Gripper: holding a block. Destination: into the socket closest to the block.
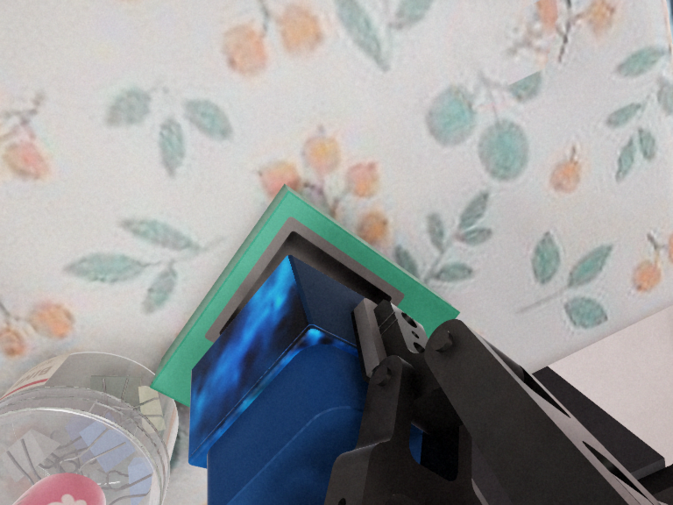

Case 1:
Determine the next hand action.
Swing the block's rear end 17.4° closer to the camera, pivoting on its leading end. Move the block 5 mm right and 8 mm farther from the camera. Then push it straight in.
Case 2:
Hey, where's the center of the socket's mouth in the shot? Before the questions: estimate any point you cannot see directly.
[307, 315]
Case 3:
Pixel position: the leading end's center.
[302, 345]
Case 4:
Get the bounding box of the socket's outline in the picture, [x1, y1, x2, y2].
[218, 229, 392, 391]
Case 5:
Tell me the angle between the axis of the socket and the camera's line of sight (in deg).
23.9
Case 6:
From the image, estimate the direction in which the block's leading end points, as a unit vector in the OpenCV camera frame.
[-0.25, -0.52, 0.82]
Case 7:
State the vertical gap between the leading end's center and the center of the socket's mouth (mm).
45
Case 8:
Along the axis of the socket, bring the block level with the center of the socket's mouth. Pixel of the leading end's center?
[293, 303]
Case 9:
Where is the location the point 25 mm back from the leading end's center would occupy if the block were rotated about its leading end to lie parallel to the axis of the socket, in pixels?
[310, 378]
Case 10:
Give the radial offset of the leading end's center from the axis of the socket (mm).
10
